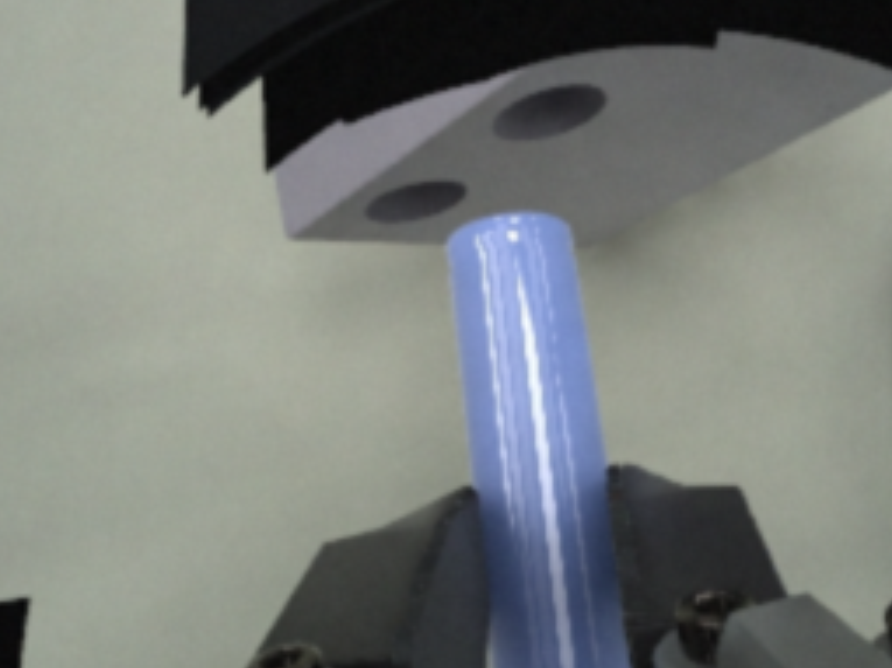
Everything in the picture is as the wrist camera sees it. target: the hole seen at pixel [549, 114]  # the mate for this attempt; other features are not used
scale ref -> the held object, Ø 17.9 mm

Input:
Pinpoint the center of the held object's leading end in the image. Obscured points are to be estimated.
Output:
[507, 232]
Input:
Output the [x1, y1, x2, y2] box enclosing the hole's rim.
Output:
[492, 84, 607, 140]
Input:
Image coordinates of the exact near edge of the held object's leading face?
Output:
[499, 211]
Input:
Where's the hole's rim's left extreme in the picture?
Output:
[492, 130]
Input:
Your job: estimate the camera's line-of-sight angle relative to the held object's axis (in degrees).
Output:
71
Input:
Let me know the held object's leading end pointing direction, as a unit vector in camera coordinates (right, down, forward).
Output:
[-0.13, -0.91, 0.39]
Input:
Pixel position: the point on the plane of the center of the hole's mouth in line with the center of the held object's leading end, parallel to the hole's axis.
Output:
[473, 102]
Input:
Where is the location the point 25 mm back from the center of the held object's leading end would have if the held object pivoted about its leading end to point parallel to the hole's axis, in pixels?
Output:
[553, 404]
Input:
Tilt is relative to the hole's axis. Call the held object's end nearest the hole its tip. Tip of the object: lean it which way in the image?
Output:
Left
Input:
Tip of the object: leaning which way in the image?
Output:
Right
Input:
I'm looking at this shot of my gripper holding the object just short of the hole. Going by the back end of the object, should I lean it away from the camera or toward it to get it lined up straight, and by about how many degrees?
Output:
Away from the camera, 2°
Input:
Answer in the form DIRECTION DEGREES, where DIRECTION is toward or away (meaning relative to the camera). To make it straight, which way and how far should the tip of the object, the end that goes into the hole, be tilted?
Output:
toward 2
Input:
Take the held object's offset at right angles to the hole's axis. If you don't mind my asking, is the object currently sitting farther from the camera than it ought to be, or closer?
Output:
closer
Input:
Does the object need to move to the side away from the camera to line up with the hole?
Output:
Yes
